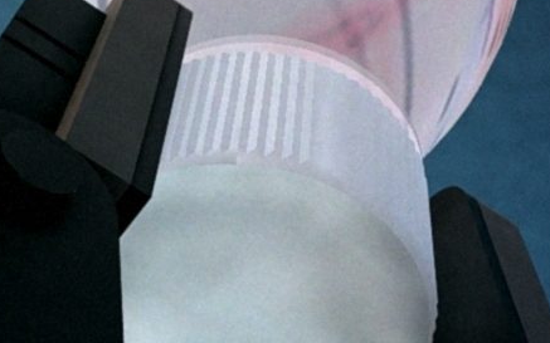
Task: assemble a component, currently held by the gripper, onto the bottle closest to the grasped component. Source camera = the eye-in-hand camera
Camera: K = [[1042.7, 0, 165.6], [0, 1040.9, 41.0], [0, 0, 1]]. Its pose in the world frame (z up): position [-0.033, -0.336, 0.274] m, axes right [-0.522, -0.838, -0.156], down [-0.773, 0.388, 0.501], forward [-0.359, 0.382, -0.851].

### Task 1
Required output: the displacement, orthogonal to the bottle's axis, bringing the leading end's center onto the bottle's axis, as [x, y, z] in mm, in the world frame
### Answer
[0.0, -0.2, 0.0]

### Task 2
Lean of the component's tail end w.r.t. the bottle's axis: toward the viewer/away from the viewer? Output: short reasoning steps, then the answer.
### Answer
If it were straight, the component would be seen about 39° from end-on
It's seen about 36° from end-on
Its tail end leans 39 - 36 = 3° toward the viewer, so its leading end points away from the viewer
Answer: Toward

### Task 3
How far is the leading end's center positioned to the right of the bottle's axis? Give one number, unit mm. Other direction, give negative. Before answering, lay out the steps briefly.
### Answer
Leading end at [257, 194], bottle at [260, 181]
Gap along the axis ≈ 2.0 mm
Pushed straight on, it lands at [258, 182]
Its miss has a component of 1.8 px to the left
Scale that way ≈ 9.98 px/mm
Offset = 1.8 / 9.98 = 0.2 mm
Answer: -0.2

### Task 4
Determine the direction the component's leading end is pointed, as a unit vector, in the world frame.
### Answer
[-0.04, 0.03, -1.00]

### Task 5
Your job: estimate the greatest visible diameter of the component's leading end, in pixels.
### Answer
333 px

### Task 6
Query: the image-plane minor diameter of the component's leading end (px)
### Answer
270 px

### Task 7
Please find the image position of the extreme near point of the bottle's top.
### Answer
[278, 45]

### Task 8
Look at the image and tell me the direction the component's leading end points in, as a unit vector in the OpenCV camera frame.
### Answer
[0.15, -0.46, 0.87]

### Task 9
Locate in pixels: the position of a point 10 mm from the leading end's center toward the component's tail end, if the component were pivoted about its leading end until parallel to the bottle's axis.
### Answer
[248, 263]

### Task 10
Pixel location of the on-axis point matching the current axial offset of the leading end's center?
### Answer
[259, 193]
